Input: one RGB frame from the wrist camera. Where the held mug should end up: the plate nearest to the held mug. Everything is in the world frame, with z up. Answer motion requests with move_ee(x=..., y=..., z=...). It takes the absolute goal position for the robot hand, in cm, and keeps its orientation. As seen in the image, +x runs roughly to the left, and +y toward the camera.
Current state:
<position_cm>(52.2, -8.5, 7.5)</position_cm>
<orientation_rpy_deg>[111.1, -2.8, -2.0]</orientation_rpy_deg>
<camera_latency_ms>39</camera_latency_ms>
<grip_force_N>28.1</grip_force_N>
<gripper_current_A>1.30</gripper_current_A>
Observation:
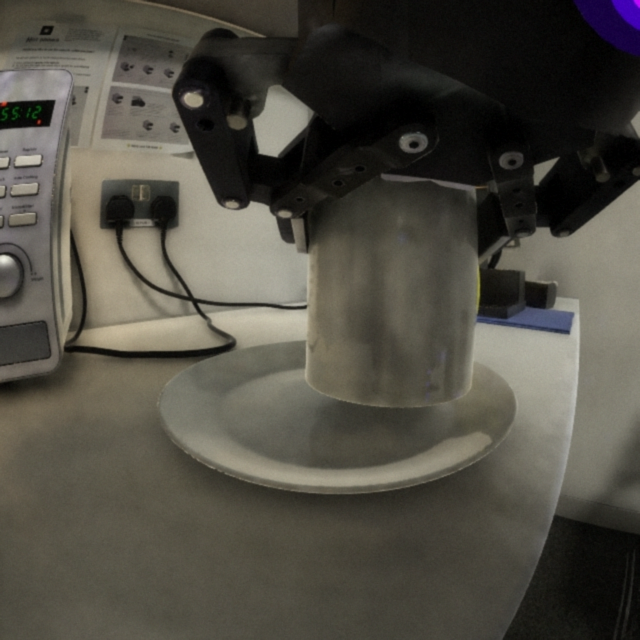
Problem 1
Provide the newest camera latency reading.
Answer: 39 ms

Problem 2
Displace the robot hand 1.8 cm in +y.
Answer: move_ee(x=52.2, y=-6.7, z=7.5)
